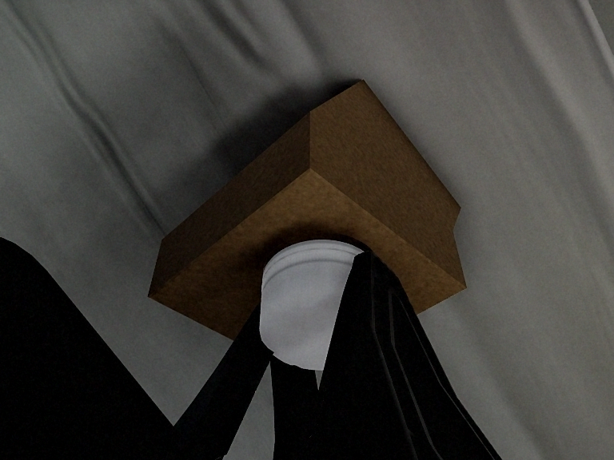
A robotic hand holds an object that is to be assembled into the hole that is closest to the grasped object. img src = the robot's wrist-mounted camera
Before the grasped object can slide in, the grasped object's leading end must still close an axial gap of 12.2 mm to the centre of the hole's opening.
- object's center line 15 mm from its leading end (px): (322, 323)
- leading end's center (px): (320, 279)
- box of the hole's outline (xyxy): [263, 232, 380, 308]
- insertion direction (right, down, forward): [0.00, -0.71, 0.70]
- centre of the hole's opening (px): (321, 273)
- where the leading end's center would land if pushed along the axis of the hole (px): (320, 247)
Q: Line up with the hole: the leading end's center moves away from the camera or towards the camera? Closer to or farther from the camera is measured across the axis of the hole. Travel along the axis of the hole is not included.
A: away
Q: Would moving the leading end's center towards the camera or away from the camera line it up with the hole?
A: away
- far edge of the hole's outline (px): (322, 308)
